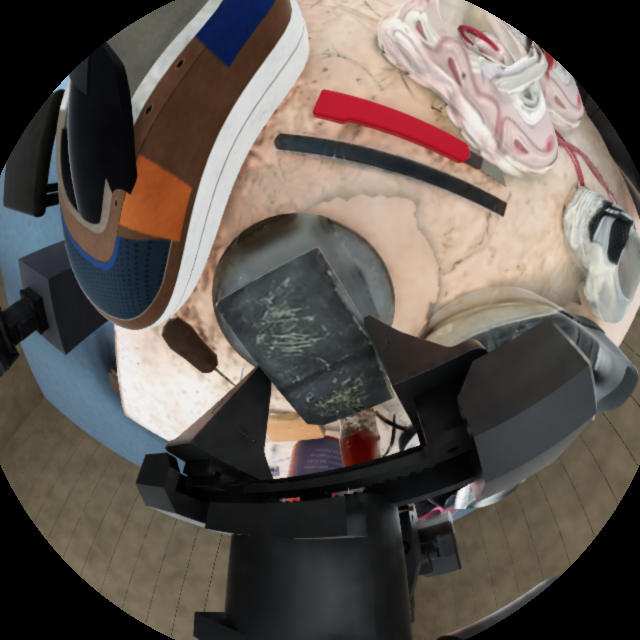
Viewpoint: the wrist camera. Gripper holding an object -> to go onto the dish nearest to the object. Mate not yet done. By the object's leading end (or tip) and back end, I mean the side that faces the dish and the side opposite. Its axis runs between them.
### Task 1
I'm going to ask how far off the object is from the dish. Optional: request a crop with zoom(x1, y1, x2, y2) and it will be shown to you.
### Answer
zoom(140, 170, 470, 500)
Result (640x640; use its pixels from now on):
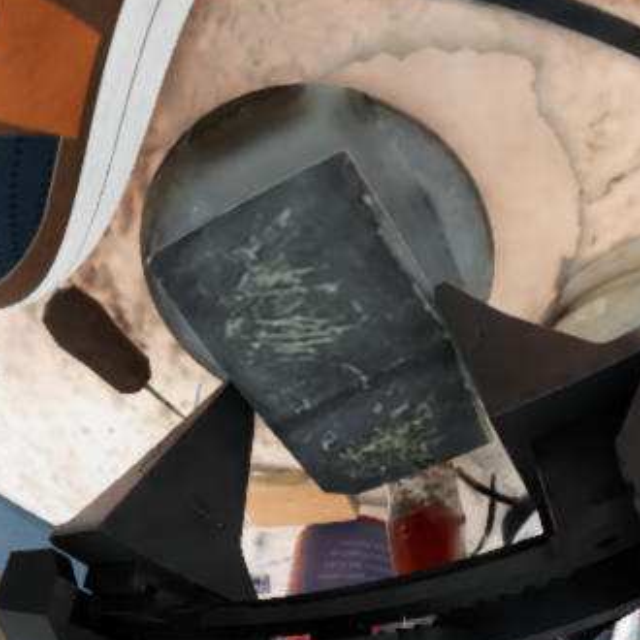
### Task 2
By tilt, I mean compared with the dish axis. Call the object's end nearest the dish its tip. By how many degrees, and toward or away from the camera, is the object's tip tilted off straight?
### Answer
3 degrees, away from the camera.
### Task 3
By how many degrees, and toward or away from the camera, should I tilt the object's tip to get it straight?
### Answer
3 degrees, toward the camera.
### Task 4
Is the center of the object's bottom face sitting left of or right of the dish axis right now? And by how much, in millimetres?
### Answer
right, 13.7 mm
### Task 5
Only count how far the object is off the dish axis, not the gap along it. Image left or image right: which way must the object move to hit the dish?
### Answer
Image left
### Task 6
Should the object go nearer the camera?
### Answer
Yes
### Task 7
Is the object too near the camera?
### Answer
No
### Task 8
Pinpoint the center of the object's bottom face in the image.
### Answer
(338,342)
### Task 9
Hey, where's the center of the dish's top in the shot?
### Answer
(309,276)
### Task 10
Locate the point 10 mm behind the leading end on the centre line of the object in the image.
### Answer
(334,359)
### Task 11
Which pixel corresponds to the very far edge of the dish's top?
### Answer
(287,411)
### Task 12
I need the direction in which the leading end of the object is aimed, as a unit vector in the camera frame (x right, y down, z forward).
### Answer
[0.08, -0.41, 0.91]
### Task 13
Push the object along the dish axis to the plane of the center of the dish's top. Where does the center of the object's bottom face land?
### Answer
(343,296)
